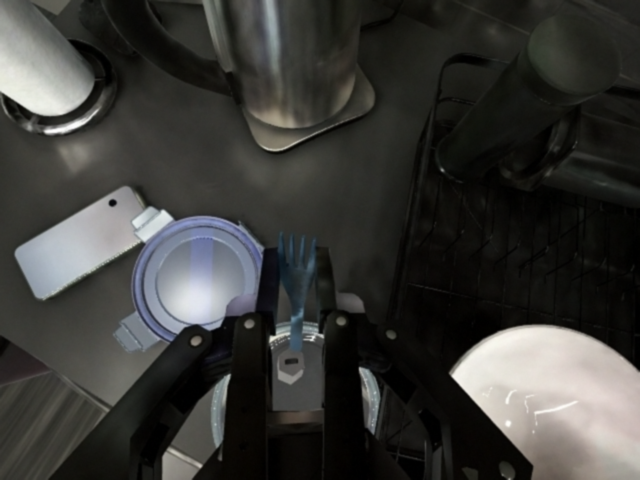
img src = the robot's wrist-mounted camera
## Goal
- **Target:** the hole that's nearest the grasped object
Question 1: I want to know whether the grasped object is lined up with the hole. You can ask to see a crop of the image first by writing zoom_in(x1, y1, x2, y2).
zoom_in(260, 300, 360, 400)
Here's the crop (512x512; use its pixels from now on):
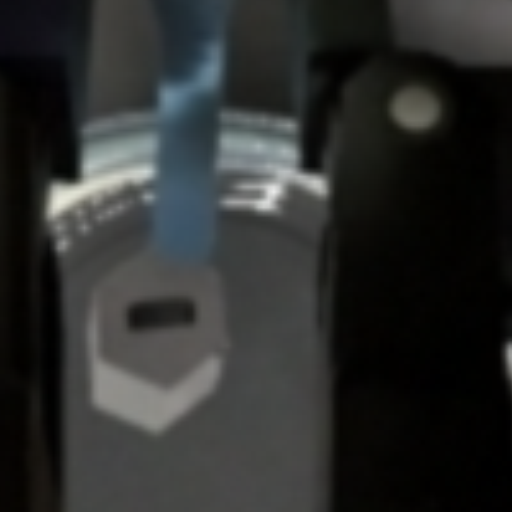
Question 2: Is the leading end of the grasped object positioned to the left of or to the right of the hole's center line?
right
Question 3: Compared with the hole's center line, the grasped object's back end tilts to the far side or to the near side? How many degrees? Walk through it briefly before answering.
If it were straight, the grasped object would be seen about 18° from end-on
It's seen about 17° from end-on
Its back end leans 18 - 17 = 1° to the near side, so its leading end points to the far side
So: 1 deg to the near side
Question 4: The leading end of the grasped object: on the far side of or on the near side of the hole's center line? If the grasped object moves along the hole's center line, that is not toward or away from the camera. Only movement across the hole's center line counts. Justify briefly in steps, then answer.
Leading end at [183, 255], hole at [161, 313]
Gap along the axis ≈ 24.0 mm
Pushed straight in, it lands at [173, 296]
Its miss has a component of 19.8 px to the far side
Scale that way ≈ 5.47 px/mm
Offset = 19.8 / 5.47 = 3.6 mm
So: far side
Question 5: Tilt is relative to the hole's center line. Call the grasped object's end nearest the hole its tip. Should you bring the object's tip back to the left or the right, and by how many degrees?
The left, 4°
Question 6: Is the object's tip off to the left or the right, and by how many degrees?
The right, 4°
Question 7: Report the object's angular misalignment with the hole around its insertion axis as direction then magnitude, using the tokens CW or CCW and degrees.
CW 17
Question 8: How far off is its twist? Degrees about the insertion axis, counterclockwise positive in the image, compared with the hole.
-17
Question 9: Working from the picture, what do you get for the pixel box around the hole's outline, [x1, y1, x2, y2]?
[126, 297, 195, 331]
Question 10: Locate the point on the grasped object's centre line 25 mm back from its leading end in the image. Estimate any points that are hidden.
[184, 209]
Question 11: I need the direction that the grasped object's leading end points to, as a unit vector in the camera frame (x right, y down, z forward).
[-0.07, 0.60, 0.79]
